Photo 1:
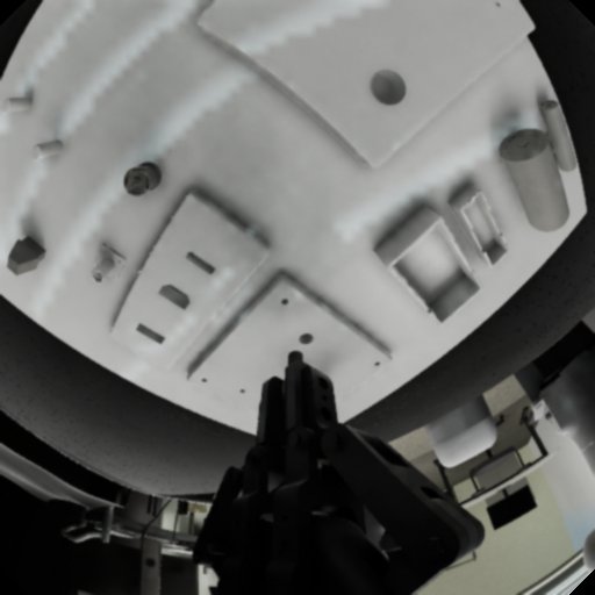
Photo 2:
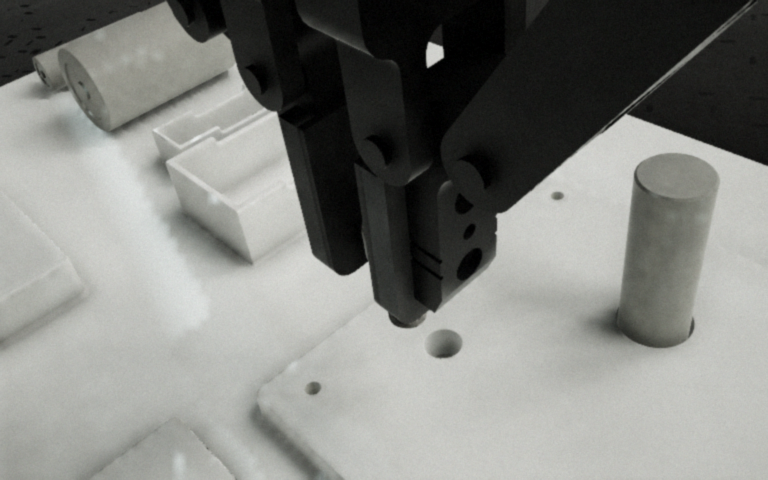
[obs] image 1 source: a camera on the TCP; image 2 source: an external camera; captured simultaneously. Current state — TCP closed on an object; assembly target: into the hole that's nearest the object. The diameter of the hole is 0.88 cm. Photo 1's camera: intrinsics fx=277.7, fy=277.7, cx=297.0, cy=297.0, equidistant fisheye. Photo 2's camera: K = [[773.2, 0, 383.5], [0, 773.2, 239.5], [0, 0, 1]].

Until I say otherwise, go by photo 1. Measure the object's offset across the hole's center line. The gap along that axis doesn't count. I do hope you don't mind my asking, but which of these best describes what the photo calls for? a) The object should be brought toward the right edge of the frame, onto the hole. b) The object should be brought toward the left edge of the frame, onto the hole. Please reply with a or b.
a
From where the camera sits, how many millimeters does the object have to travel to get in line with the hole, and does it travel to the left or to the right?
7.7 mm, to the right
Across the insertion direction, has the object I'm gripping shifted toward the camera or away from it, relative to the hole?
It has shifted toward the camera.
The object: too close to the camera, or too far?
Too close
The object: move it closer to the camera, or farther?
Farther
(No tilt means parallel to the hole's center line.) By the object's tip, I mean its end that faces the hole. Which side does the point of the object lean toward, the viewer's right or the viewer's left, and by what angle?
The viewer's right, 6°
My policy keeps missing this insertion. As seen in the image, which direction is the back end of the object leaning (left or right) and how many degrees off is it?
Left, 6 degrees
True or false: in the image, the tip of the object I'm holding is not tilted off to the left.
True
